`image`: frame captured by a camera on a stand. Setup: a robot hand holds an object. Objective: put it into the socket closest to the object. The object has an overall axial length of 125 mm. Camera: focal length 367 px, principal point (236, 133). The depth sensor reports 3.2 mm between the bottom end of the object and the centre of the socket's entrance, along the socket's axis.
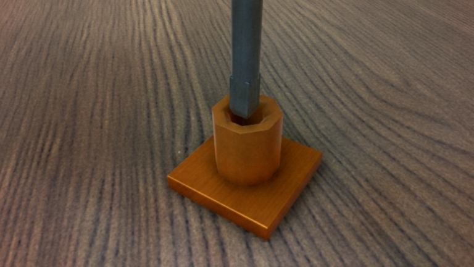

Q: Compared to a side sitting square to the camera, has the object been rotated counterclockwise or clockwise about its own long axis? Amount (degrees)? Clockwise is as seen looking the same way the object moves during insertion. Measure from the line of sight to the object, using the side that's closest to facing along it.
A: clockwise, 31°

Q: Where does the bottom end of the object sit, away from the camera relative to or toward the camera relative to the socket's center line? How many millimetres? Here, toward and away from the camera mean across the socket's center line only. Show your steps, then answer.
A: Bottom at (244, 112), socket at (246, 110)
Gap along the axis ≈ 3.2 mm
Pushed straight in, it lands at (244, 119)
Its miss has a component of 8.8 px toward the camera
Scale that way ≈ 1.57 px/mm
Offset = 8.8 / 1.57 = 5.6 mm
Answer: toward, 5.6 mm

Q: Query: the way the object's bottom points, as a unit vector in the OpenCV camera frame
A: [0.00, 0.77, 0.64]

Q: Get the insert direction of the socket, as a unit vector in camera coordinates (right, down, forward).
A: [0.02, 0.77, 0.63]

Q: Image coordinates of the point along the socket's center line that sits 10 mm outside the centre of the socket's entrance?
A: (246, 88)

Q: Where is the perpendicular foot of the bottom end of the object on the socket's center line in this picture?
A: (246, 104)
